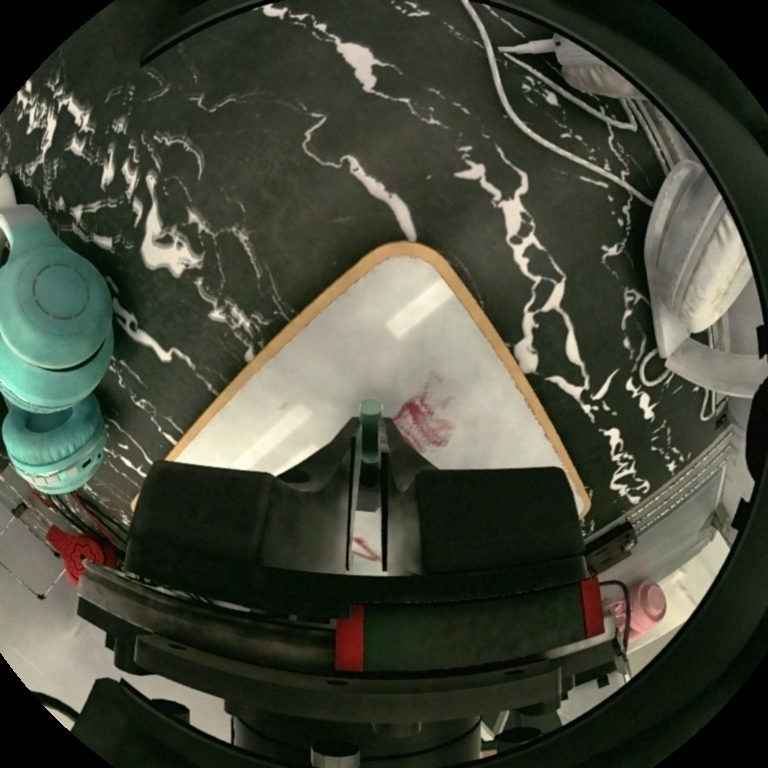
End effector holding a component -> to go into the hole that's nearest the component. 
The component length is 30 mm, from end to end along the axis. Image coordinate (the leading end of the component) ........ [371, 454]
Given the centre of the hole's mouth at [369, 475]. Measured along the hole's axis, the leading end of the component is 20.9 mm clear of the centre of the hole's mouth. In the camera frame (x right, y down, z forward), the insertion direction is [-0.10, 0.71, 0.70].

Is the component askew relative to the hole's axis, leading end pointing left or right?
Right
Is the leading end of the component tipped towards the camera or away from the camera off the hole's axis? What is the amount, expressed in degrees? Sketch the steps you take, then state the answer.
If it were straight, the component would be seen about 33° from end-on
It's seen about 46° from end-on
Its back end leans 46 - 33 = 13° away from the camera, so its leading end points towards the camera
Answer: 13 degrees towards
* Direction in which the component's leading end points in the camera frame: [-0.02, 0.85, 0.52]
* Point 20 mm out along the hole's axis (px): [371, 455]
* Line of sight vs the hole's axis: 29 degrees
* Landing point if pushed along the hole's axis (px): [368, 475]
